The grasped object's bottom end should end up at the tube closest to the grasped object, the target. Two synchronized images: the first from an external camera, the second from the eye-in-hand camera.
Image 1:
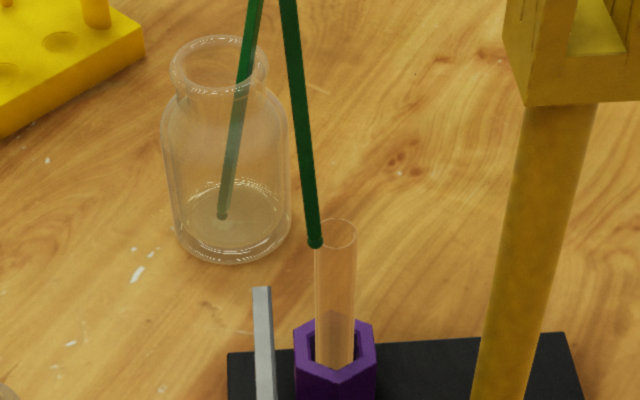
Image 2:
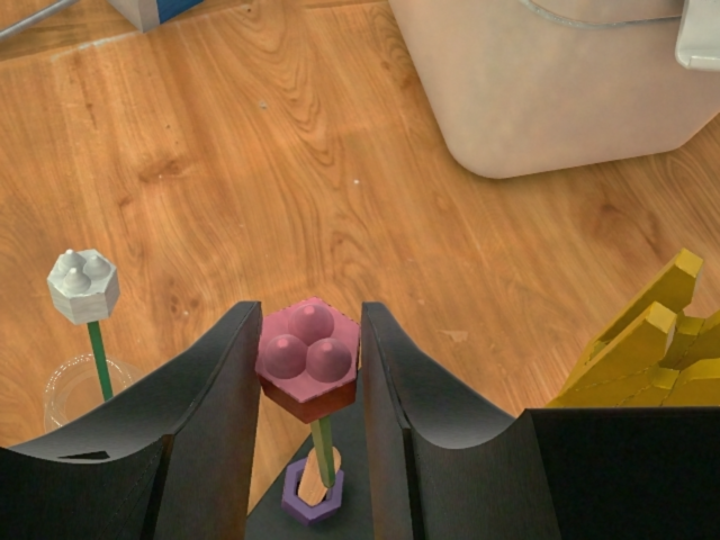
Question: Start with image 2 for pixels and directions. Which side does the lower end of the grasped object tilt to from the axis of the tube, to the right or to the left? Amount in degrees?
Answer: 7 deg right
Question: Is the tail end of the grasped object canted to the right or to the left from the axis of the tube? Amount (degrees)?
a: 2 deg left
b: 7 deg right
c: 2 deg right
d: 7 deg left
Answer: d
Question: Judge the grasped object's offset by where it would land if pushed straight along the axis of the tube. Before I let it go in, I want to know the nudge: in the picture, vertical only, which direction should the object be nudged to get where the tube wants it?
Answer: Up
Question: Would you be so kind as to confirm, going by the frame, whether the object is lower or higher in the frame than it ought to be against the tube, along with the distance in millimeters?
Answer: Lower, 9 mm
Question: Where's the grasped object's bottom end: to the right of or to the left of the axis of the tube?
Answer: Right
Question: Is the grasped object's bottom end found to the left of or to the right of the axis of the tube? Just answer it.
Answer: Right
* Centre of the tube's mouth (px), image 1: (336, 233)
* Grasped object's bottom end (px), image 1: (315, 247)
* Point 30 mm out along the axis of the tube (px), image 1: (337, 156)
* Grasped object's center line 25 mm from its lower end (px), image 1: (307, 177)
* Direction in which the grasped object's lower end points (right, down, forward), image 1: [0.08, 0.76, 0.65]
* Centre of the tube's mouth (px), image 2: (324, 460)
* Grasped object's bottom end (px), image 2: (329, 483)
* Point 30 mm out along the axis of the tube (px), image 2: (332, 441)
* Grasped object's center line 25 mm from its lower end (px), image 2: (327, 469)
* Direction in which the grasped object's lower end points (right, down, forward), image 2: [-0.01, 0.46, 0.89]
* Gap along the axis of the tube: 2 mm
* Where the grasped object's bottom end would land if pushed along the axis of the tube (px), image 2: (328, 484)
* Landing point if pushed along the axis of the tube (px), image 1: (315, 251)
